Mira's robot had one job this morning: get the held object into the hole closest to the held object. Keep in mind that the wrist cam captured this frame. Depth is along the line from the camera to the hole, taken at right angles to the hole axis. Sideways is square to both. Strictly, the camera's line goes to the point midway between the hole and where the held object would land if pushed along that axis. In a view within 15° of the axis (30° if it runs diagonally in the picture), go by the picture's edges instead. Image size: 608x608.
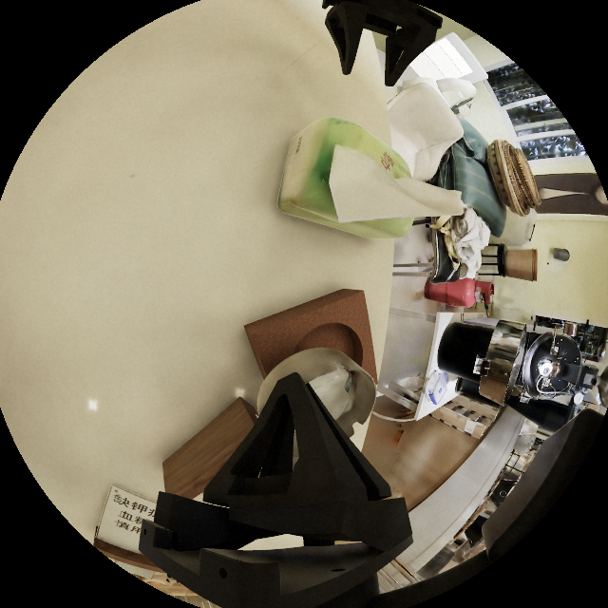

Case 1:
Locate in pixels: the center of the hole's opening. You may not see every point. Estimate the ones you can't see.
[328, 366]

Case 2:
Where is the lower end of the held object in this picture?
[309, 393]

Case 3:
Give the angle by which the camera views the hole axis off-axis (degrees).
39

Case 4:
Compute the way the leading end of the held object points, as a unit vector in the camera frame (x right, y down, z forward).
[-0.39, -0.27, 0.88]

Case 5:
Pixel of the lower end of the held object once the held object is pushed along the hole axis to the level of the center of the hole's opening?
[294, 379]

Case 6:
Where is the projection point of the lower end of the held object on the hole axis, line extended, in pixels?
[346, 377]

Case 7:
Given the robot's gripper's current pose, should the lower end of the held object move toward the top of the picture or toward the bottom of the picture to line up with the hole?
up

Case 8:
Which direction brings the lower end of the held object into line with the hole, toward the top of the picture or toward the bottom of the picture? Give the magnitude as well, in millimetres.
28.2 mm up

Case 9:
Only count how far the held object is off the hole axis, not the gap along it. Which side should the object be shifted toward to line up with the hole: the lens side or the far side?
the far side

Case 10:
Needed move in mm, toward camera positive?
-20.6 mm

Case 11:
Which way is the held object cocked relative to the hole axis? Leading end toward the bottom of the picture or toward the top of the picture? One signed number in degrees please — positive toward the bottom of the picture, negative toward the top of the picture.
-9

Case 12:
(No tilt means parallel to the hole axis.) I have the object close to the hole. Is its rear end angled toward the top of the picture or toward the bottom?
Bottom
